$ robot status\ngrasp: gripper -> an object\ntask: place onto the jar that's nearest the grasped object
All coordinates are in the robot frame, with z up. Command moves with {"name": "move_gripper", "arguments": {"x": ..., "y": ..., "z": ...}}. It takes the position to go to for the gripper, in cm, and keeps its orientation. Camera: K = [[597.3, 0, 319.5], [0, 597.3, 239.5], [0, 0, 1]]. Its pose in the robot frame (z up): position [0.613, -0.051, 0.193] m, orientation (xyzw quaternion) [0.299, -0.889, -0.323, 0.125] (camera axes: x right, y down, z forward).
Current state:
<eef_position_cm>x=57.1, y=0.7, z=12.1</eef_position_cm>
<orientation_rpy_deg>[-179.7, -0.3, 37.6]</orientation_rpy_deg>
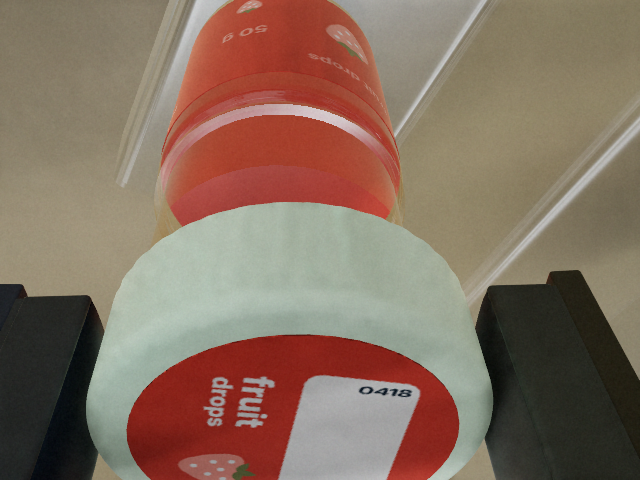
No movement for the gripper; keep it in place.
{"name": "move_gripper", "arguments": {"x": 57.1, "y": 0.7, "z": 12.1}}

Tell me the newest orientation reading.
[-179.7, -0.3, 37.6]
